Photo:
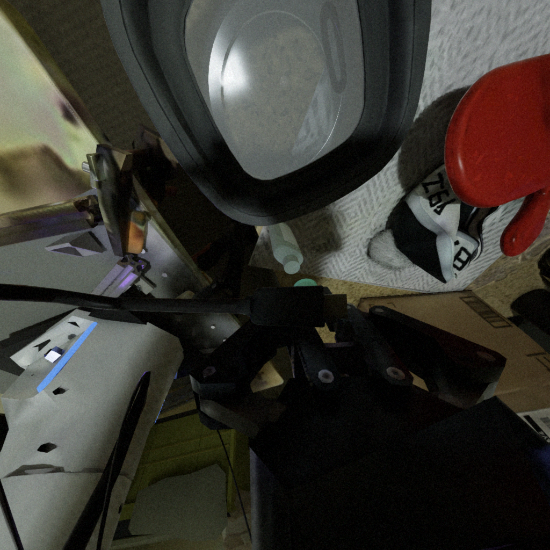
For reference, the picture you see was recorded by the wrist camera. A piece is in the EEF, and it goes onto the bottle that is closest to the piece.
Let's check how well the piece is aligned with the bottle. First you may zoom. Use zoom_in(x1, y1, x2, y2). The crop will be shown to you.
zoom_in(270, 220, 370, 320)
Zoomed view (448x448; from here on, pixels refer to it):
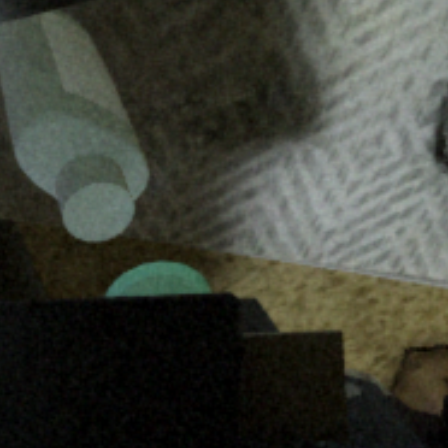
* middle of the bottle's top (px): (98, 213)
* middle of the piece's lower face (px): (156, 302)
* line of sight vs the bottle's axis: 37 degrees
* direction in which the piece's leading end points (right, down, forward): [-0.05, -0.62, 0.79]
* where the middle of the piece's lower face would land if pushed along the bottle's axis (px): (120, 199)
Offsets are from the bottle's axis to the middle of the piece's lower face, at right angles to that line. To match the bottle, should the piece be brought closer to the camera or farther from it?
Farther
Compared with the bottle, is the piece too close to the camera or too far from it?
Too close
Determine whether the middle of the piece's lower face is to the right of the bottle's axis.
yes
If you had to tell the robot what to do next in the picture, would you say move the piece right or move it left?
I'd say move it left.
